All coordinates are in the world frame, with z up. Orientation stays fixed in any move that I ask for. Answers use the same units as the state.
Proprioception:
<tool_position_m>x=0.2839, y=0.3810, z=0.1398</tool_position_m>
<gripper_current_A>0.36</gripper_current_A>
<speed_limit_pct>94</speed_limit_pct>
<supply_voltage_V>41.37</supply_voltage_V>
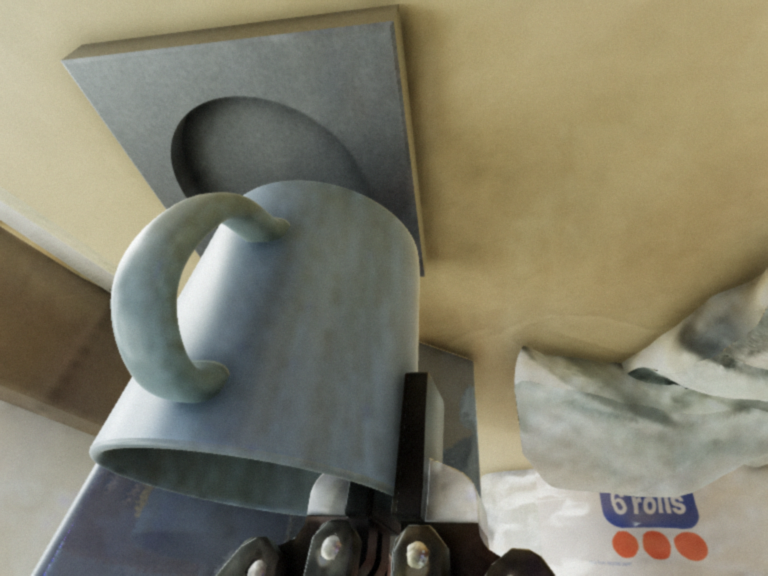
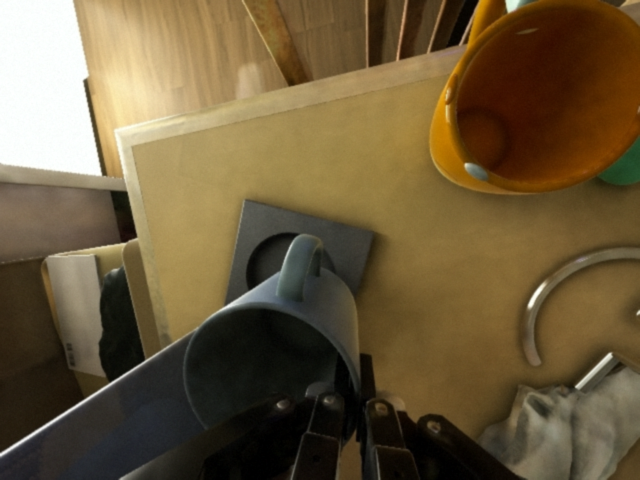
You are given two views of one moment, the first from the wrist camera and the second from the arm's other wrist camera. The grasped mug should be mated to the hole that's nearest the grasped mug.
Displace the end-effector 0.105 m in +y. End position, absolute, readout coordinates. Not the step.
x=0.2839, y=0.4860, z=0.1398
